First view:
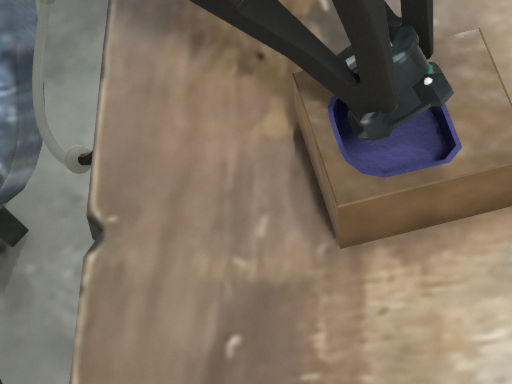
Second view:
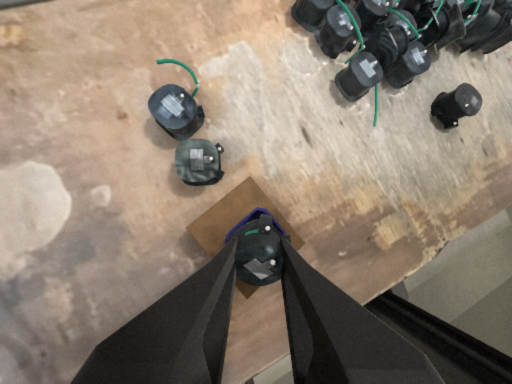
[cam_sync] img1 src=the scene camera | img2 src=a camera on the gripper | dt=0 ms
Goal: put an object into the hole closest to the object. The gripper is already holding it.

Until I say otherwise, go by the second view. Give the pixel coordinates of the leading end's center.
(260, 240)
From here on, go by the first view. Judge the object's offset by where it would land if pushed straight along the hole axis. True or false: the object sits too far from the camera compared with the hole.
False
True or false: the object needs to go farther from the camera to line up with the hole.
True
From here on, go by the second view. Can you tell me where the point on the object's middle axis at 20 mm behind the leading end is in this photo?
(260, 266)
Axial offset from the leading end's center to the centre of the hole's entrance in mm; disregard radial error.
13.0 mm
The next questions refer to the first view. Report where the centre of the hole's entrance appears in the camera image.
(392, 125)
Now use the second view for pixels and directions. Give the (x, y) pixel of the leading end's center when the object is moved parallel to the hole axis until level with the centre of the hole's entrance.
(257, 237)
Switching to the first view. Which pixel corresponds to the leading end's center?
(399, 104)
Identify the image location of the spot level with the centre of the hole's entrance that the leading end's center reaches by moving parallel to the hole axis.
(400, 127)
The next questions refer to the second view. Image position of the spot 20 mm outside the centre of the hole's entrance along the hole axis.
(262, 247)
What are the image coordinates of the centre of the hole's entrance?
(257, 241)
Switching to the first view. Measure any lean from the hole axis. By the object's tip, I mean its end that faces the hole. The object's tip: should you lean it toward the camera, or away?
away
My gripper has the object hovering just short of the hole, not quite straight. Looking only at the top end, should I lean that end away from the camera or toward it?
Toward the camera.
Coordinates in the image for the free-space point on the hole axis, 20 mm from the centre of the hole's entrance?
(391, 89)
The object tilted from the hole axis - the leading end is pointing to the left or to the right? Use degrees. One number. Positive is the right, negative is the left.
26
